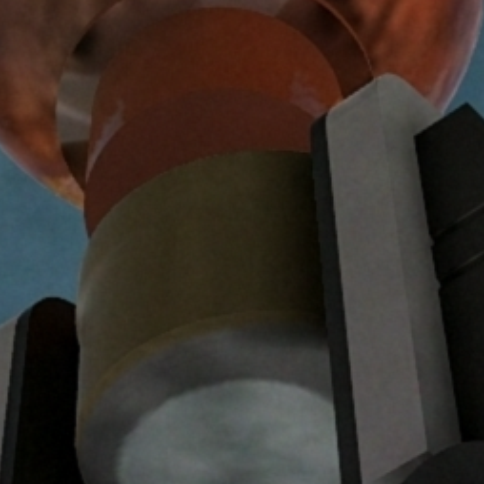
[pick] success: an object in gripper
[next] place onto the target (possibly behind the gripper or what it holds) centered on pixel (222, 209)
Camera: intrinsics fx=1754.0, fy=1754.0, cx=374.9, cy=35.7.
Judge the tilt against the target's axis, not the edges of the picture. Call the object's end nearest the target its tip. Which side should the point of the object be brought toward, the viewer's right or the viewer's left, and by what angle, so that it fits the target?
The viewer's left, 2°

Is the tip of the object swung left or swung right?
It's swung right.

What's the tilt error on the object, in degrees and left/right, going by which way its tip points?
2° right

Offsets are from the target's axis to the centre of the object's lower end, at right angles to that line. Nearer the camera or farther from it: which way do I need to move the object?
Farther from it.

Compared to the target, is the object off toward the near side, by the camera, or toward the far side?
Toward the near side, 1.7 mm.

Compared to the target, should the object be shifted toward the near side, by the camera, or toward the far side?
Toward the far side, 1.7 mm.

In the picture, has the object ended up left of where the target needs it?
No

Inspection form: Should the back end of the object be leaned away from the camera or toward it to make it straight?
The back end should be leaned 12° toward the camera.
